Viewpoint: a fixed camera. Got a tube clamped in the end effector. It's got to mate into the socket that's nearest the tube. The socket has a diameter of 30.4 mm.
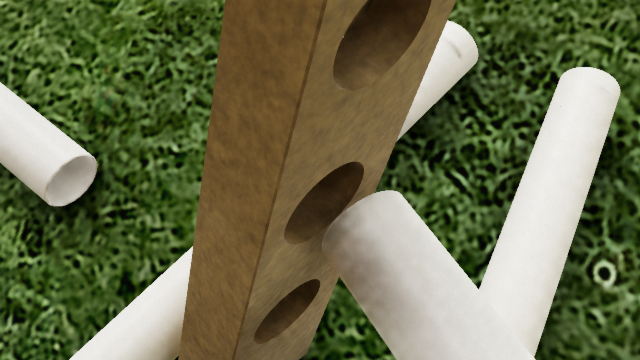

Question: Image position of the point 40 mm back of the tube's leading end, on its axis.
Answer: (442, 330)
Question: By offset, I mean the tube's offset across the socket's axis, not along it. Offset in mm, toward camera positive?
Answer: -20.1 mm
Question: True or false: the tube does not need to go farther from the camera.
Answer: True
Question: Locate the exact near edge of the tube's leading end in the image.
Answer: (347, 207)
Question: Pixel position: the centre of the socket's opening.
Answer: (325, 204)
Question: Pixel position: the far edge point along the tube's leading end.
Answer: (375, 238)
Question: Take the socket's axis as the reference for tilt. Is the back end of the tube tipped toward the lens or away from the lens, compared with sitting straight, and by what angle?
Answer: Toward the lens, 9°
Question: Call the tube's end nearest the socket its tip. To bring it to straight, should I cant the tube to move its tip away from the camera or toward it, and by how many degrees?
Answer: Tip toward the camera, 9°
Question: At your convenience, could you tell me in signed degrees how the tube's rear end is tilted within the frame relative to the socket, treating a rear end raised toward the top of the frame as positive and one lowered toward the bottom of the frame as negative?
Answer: -9°
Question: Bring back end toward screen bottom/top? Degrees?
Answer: Toward screen top, 9°
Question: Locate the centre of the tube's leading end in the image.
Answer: (362, 224)
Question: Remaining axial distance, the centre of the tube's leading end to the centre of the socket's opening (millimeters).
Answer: 5.9 mm
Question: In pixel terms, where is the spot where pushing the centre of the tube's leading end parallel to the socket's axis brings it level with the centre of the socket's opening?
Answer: (349, 211)
